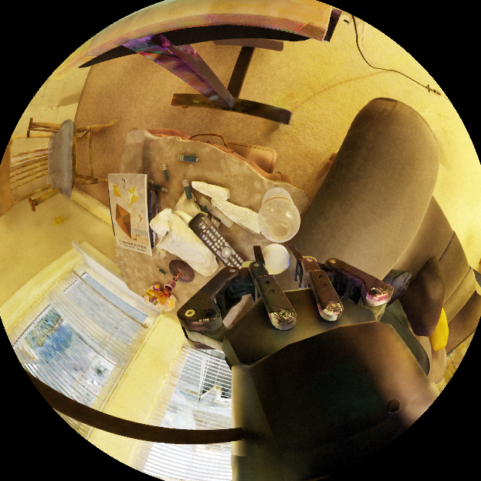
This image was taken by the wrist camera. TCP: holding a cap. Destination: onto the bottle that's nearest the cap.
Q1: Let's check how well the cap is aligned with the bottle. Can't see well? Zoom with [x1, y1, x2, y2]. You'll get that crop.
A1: [230, 200, 330, 300]
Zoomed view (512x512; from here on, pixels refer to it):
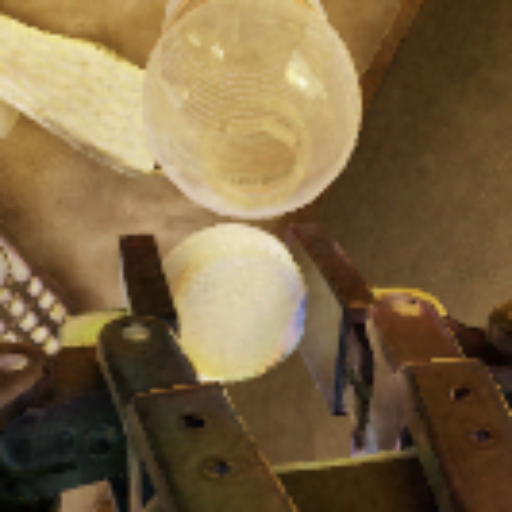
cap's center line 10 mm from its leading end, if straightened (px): (225, 321)
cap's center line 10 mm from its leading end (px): (235, 317)
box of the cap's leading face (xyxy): [151, 224, 297, 358]
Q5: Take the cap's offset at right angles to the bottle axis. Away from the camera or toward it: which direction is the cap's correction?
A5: Toward the camera.
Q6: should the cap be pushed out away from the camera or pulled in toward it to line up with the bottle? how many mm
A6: pulled in toward the camera, 2 mm
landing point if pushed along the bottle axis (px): (227, 179)
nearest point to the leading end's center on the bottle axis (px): (262, 282)
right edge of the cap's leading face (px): (298, 285)
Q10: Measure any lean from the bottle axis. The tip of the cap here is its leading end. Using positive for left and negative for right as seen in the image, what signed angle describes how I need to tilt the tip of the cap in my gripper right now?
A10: -12°
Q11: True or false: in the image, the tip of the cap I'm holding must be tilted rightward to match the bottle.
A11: True
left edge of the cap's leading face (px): (151, 301)
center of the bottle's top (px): (255, 169)
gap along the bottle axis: 54 mm
